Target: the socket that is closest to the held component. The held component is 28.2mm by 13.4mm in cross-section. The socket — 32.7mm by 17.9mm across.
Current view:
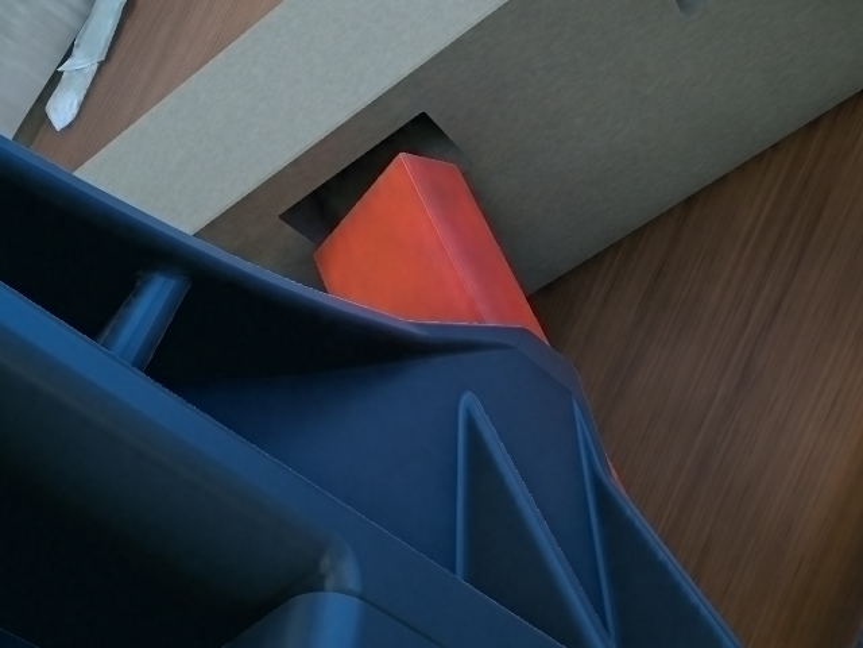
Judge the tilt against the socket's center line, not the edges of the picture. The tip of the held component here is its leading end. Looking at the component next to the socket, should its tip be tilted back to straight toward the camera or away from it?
Its tip should be tilted back away from the camera.
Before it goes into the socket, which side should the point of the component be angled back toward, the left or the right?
It should be angled back toward the right.
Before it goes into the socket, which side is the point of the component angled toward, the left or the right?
It's angled toward the left.
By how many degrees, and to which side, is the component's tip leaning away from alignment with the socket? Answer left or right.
4 degrees, left
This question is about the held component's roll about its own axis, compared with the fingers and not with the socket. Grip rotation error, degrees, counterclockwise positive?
+7°
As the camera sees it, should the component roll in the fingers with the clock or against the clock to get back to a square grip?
with the clock
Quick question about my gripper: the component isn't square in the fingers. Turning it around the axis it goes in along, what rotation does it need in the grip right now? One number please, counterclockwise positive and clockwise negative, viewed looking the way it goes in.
-7°
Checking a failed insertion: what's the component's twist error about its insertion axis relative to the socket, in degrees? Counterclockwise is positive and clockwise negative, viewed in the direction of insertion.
21°
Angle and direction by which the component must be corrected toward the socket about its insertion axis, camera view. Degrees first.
21° clockwise
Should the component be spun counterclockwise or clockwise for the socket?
Clockwise
